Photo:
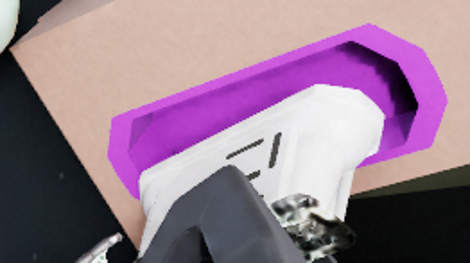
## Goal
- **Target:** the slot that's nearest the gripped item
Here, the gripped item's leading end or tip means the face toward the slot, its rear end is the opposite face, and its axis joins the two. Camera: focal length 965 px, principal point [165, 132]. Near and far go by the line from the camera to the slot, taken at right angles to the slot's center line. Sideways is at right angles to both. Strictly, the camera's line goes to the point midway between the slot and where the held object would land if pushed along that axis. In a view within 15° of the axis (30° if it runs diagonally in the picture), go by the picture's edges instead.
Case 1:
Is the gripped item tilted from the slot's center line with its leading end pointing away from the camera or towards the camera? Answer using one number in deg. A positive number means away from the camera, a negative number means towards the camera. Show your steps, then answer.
Leading end at [253, 156]
10 mm back along its center line: [244, 197]
If it were straight, that would be at [236, 185]
The difference has a component of 8.3 px away from the camera
At about 4.26 px/mm, that's 8.3 / 4.26 = 1.9 mm
Its rear end leans asin(1.9 / 10) = 11° that way, so its leading end points towards the camera
=> -11

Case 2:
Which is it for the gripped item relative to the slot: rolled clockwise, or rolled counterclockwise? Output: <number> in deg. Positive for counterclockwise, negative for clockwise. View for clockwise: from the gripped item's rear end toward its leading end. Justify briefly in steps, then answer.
Across its leading end, its midline runs from [222, 130] to [283, 182]
Matched to the slot, that would run from [228, 127] to [277, 184]
So it's rolled about 10° counterclockwise
=> +10

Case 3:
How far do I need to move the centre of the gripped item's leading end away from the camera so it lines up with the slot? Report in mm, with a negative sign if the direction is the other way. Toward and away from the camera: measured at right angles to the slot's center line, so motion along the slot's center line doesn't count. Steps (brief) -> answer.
Leading end at [253, 156], slot at [261, 131]
Gap along the axis ≈ 4.2 mm
Pushed straight in, it lands at [259, 145]
Its miss has a component of 12.7 px away from the camera
Scale that way ≈ 4.23 px/mm
Offset = 12.7 / 4.23 = 3.0 mm
=> -3.0

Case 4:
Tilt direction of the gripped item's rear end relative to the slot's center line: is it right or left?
Right

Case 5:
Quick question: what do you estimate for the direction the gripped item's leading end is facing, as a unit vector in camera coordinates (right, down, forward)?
[0.23, -0.73, 0.65]

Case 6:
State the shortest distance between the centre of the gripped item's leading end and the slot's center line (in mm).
3.2 mm
